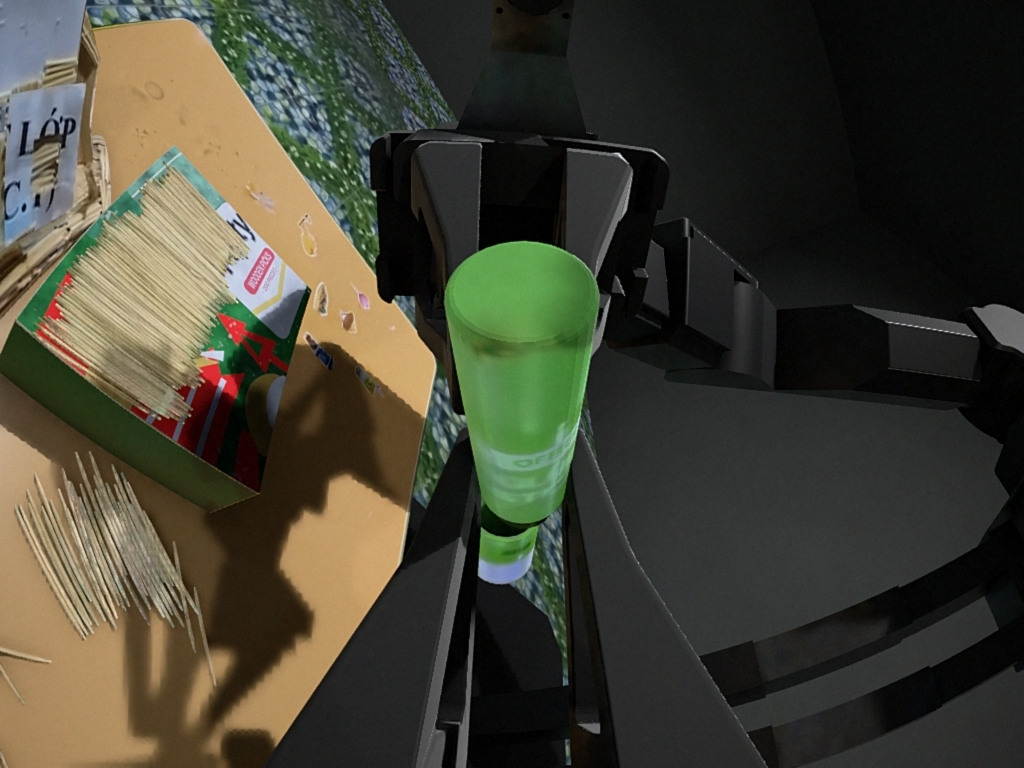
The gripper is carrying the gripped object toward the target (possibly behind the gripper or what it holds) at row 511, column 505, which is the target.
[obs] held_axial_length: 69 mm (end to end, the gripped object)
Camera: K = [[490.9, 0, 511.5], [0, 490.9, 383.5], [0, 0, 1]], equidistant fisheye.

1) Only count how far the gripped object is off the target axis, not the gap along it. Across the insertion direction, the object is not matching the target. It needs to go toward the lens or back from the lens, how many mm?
Back from the lens, 5.1 mm.
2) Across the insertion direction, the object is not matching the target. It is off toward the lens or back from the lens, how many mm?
Toward the lens, 5.1 mm.
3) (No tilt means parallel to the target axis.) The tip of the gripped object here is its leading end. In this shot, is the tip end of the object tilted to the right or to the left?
It's tilted to the right.
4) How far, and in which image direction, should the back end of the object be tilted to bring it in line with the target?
4° to the right
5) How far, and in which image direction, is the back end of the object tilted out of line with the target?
4° to the left
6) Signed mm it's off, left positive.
-4.2 mm
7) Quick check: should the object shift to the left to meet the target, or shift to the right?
It should shift to the left.
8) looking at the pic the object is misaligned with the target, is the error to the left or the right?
to the right
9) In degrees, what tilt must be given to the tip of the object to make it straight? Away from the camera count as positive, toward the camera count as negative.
-16°
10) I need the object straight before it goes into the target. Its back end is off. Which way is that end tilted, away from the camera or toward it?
Toward the camera.
